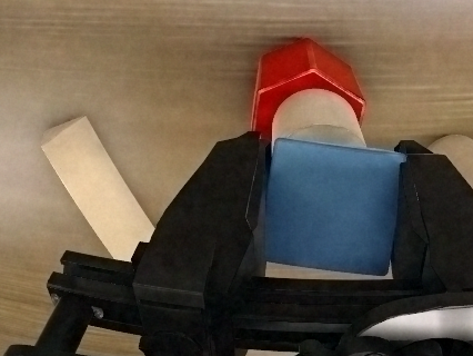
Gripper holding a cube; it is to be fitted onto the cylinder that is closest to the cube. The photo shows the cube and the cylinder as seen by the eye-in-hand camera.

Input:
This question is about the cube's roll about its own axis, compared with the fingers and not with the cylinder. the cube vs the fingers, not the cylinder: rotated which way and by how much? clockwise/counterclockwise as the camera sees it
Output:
clockwise, 7°
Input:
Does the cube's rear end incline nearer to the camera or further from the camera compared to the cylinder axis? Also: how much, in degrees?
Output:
26 degrees nearer
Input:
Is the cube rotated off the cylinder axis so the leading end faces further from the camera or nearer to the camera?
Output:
Further
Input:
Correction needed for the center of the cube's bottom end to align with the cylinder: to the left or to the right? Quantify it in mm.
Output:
0.6 mm left
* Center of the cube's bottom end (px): (326, 193)
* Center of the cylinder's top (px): (321, 168)
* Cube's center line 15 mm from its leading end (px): (328, 201)
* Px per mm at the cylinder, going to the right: 3.4
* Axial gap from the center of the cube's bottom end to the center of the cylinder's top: 14.3 mm
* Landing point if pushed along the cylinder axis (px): (323, 167)
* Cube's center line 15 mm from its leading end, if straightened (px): (331, 225)
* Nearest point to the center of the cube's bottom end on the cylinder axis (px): (324, 194)
